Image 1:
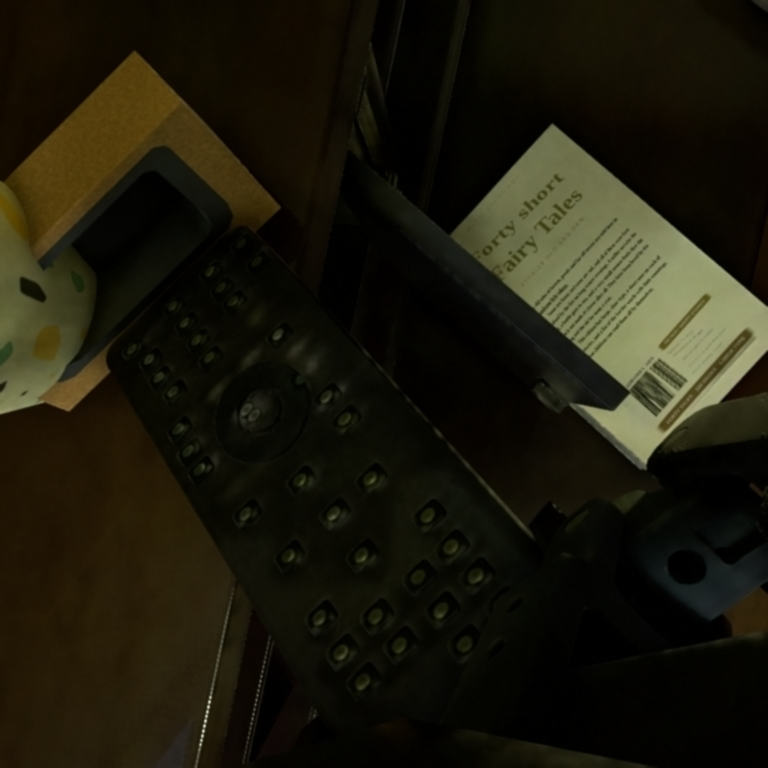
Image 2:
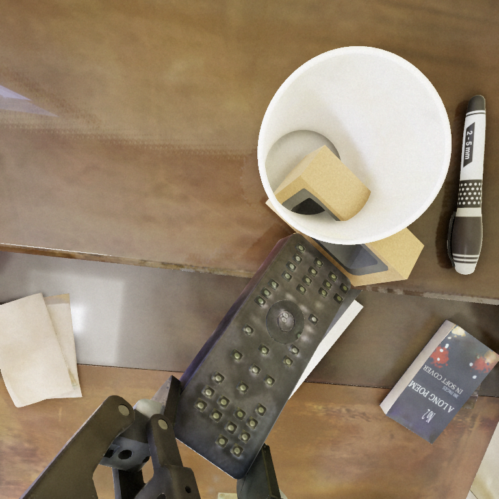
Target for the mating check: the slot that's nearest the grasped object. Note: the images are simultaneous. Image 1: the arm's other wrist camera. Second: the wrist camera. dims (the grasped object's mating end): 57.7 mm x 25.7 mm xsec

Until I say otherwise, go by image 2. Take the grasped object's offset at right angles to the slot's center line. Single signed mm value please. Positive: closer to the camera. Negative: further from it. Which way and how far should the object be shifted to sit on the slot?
25.3
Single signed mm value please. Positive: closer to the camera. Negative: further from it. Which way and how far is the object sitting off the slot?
-25.3
